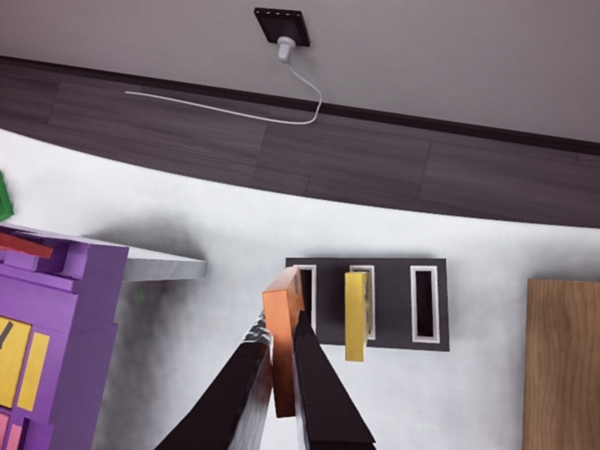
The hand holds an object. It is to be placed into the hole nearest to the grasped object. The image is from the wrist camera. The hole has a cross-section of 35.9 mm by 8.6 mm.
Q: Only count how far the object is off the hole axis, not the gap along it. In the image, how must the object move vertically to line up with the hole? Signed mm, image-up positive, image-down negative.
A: -2.6 mm
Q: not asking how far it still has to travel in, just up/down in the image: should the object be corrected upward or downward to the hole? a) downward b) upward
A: a
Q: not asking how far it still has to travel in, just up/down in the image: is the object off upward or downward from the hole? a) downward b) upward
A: b
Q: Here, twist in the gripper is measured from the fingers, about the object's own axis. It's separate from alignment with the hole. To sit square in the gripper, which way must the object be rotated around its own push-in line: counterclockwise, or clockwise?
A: It must be rotated clockwise, by 7.9 degrees.
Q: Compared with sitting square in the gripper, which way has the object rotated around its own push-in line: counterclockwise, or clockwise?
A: It has rotated counterclockwise, by 7.9 degrees.
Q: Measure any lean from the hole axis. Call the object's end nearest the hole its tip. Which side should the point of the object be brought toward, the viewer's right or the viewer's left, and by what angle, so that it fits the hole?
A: The viewer's right, 10.8°
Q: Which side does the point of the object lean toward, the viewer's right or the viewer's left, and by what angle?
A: The viewer's left, 10.8°
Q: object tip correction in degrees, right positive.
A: 10.8
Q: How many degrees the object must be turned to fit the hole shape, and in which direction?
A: 7.3° clockwise
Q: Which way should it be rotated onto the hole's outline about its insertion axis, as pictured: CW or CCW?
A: CW
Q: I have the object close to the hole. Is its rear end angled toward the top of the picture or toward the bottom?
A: Bottom
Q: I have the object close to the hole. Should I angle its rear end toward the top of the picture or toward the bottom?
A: Top
